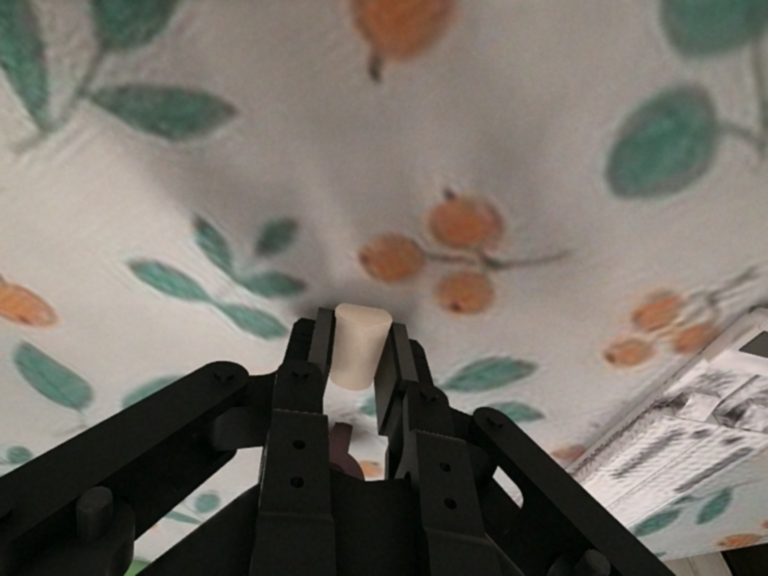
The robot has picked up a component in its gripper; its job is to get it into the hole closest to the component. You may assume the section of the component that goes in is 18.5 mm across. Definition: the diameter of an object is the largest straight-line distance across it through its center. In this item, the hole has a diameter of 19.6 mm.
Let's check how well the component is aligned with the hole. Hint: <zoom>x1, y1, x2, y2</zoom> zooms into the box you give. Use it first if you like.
<zoom>190, 256, 510, 576</zoom>
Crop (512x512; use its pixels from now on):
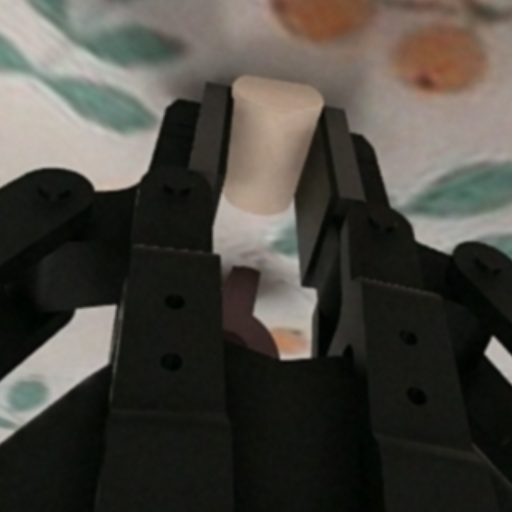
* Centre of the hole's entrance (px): [217, 363]
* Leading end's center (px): [257, 197]
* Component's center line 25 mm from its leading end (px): [277, 98]

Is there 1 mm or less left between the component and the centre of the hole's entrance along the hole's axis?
No
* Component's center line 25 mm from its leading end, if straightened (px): [276, 123]
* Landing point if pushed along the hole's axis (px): [225, 316]

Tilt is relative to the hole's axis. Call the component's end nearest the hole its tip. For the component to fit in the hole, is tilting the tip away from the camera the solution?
Yes

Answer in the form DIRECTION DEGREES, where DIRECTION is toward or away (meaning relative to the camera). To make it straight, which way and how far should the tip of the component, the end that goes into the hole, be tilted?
away 22

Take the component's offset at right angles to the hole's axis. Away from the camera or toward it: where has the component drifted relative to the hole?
Away from it

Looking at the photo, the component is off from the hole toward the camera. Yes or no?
No
